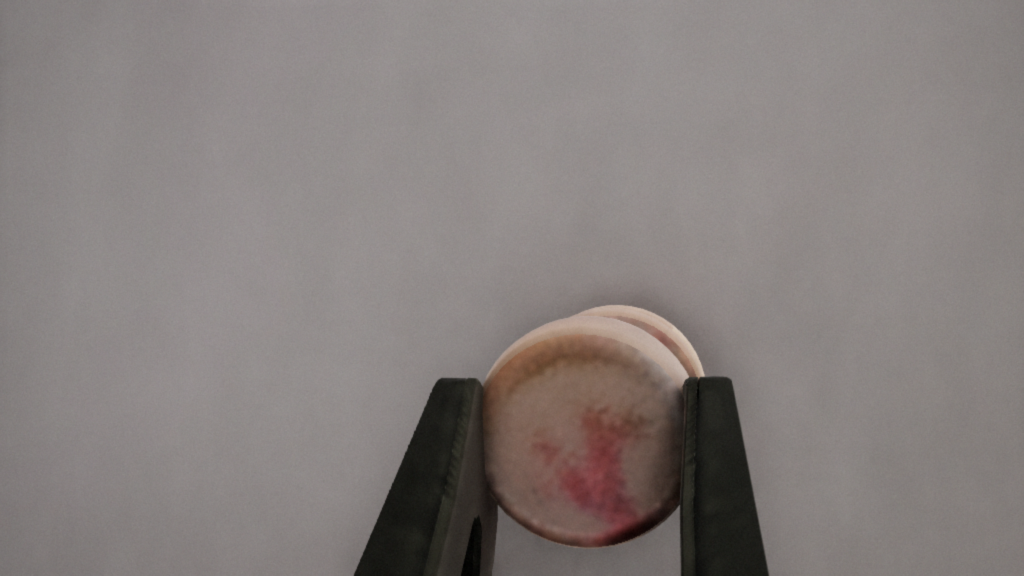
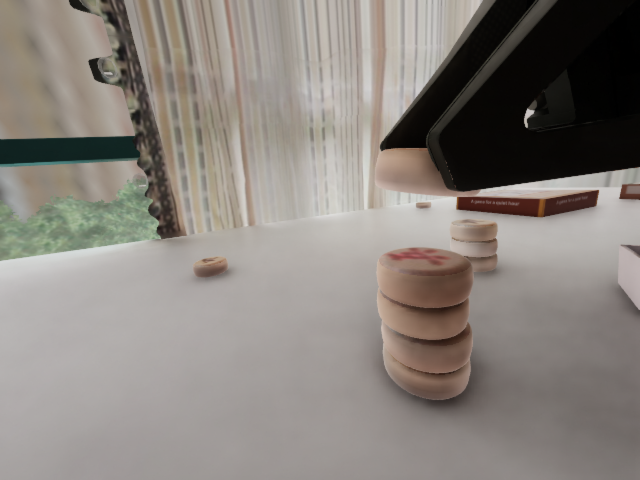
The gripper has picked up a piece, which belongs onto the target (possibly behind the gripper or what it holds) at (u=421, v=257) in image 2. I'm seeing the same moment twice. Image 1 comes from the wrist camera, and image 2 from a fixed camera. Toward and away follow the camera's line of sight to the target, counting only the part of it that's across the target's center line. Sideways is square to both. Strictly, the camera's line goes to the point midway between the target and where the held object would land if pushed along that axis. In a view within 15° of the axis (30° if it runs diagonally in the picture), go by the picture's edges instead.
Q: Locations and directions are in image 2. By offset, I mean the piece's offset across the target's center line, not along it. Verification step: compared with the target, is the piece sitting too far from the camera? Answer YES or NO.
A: NO
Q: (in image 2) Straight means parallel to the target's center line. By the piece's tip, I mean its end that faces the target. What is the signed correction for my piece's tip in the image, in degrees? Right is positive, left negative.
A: 9°
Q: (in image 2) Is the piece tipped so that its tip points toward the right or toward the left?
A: Its tip points toward the left.
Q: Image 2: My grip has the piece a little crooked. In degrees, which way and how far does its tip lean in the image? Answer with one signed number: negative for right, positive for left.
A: 9°
